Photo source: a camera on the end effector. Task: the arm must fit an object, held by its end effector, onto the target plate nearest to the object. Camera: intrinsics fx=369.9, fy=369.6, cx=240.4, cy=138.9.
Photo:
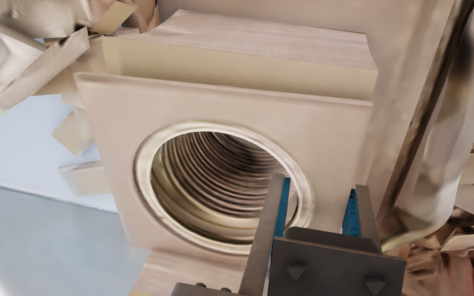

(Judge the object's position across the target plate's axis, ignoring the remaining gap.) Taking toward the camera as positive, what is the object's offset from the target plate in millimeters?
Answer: -7.7 mm
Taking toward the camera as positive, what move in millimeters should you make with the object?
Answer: 7.7 mm
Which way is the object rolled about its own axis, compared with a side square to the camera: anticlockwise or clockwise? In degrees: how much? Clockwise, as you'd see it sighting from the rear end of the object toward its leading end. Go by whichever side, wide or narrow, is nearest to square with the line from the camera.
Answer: 16° anticlockwise
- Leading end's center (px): [222, 189]
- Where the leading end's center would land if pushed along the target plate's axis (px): [226, 178]
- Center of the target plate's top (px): [227, 166]
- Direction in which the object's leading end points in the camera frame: [0.21, -0.62, 0.76]
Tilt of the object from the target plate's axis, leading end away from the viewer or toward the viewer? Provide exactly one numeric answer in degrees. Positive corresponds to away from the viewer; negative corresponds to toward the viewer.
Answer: -6
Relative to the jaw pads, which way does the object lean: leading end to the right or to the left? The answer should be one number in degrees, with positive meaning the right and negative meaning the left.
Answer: 0
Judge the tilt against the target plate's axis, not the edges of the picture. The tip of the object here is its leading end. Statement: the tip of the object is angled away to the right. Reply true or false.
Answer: false
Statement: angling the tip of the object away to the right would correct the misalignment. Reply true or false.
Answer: true
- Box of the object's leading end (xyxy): [79, 70, 372, 277]
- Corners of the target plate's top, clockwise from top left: [99, 35], [380, 70], [326, 268], [130, 226]
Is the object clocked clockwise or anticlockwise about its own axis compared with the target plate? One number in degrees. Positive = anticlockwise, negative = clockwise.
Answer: 2
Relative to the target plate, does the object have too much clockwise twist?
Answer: No.
